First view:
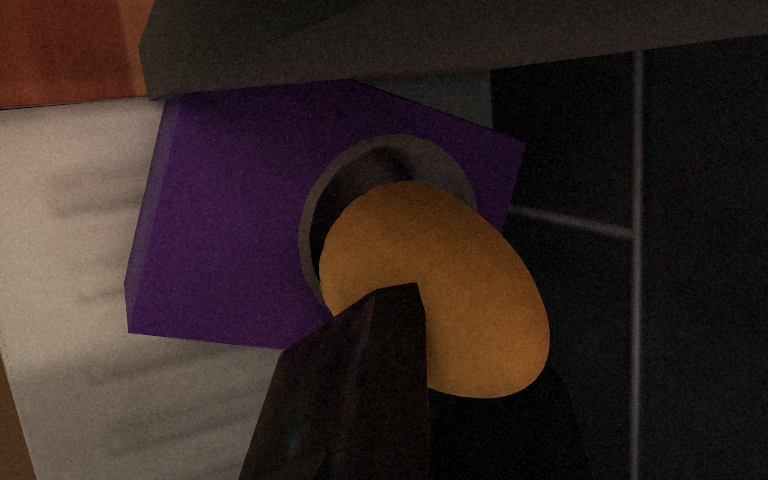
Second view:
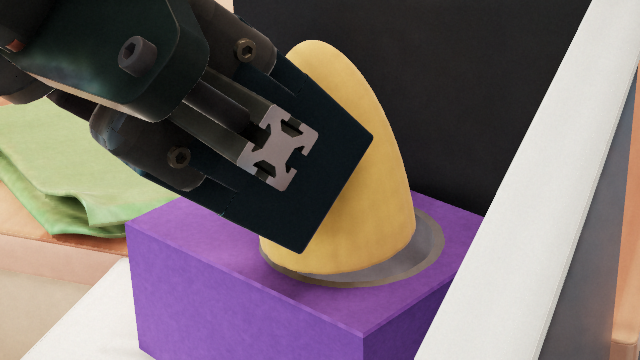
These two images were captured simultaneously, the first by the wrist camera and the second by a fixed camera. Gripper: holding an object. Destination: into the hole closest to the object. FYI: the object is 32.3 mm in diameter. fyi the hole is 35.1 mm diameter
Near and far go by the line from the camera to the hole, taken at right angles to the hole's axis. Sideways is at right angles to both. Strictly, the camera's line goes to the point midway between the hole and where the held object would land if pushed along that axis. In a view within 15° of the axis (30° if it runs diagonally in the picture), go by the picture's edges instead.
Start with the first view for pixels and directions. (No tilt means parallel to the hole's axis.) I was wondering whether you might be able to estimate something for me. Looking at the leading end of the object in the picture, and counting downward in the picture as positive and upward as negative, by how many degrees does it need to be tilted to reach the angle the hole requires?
+6°
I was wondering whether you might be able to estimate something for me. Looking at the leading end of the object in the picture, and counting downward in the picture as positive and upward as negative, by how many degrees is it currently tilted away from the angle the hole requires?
-6°
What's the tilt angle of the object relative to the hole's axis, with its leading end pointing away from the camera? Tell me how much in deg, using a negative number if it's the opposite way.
1
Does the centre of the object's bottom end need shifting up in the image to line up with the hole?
yes
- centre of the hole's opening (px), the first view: (394, 235)
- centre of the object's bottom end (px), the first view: (399, 263)
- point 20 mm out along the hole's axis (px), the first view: (447, 256)
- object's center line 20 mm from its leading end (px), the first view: (447, 301)
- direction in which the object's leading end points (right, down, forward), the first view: [-0.36, -0.27, 0.89]
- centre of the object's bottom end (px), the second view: (337, 232)
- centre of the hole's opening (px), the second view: (351, 238)
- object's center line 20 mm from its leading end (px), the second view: (326, 147)
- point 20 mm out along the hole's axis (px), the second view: (349, 153)
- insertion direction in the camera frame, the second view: [0.03, 0.89, 0.45]
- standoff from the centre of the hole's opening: 4 mm
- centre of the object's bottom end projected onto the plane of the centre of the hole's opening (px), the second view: (338, 247)
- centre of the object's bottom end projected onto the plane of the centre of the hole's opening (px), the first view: (391, 258)
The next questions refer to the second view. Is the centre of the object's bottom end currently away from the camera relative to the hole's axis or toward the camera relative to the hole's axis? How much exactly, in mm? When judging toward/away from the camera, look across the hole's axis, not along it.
4 mm toward
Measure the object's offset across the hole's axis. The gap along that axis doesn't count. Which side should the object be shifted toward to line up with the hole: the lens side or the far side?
the far side
